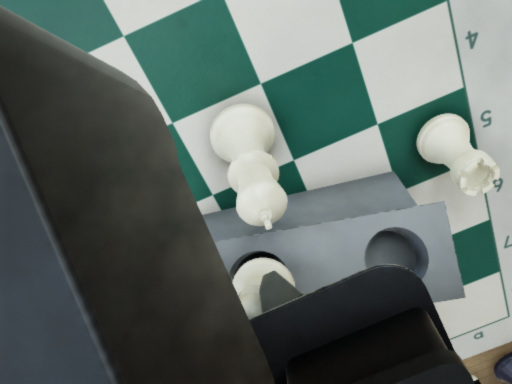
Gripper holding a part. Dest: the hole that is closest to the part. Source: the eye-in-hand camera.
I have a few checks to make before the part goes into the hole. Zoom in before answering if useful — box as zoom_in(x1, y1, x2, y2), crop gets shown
zoom_in(150, 210, 300, 360)
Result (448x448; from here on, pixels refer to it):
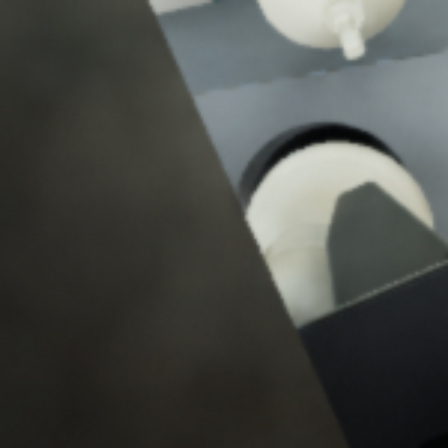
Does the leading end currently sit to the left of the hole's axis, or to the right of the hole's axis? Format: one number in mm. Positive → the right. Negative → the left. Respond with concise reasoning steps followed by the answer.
Leading end at (340,232), hole at (325,215)
Gap along the axis ≈ 7.6 mm
Pushed straight in, it lands at (344,229)
Its miss has a component of 18.9 px to the right
Scale that way ≈ 8.77 px/mm
Offset = 18.9 / 8.77 = 2.2 mm
Answer: 2.2
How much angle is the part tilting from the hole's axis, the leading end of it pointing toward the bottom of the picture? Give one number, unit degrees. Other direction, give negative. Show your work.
Leading end at (340,232)
30 mm back along its center line: (304,318)
If it were straight, that would be at (323,246)
The difference has a component of 72.4 px toward the bottom of the picture
At about 11.17 px/mm, that's 72.4 / 11.17 = 6.5 mm
Its rear end leans asin(6.5 / 30) = 13° that way, so its leading end points toward the top of the picture
Answer: -13
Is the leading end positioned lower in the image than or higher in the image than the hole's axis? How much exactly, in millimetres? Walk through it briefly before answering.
Leading end at (340,232), hole at (325,215)
Gap along the axis ≈ 7.6 mm
Pushed straight in, it lands at (344,229)
Its miss has a component of 13.8 px toward the bottom of the picture
Scale that way ≈ 8.9 px/mm
Offset = 13.8 / 8.9 = 1.6 mm
Answer: Lower, 1.6 mm
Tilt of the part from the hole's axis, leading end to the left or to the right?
Right
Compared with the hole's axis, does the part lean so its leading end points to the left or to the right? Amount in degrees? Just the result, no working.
Right, 3°
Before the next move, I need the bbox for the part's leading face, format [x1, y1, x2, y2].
[248, 140, 434, 324]
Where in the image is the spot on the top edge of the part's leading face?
(338,140)
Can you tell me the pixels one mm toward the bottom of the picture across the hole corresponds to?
8.9
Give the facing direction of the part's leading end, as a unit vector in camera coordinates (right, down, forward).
[0.12, -0.09, 0.99]
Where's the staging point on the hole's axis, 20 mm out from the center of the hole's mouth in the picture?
(313,222)
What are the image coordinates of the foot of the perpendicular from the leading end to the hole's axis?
(321,218)
